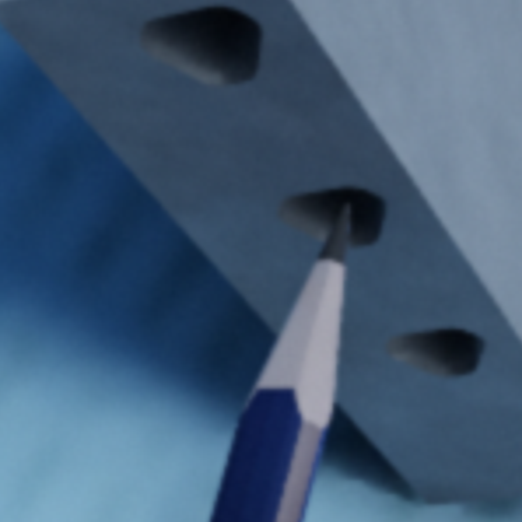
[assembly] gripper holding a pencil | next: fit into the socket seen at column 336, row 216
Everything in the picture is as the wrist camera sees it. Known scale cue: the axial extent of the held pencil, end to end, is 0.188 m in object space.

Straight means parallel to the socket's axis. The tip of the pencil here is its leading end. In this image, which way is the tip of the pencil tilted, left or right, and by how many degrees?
Right, 8 degrees
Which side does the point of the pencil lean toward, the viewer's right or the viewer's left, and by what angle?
The viewer's right, 8°
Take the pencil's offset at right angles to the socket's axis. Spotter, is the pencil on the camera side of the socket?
Yes
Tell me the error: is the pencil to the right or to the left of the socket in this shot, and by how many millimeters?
To the right, 1 millimeter
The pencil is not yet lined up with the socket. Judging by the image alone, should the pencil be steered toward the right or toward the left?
Toward the left
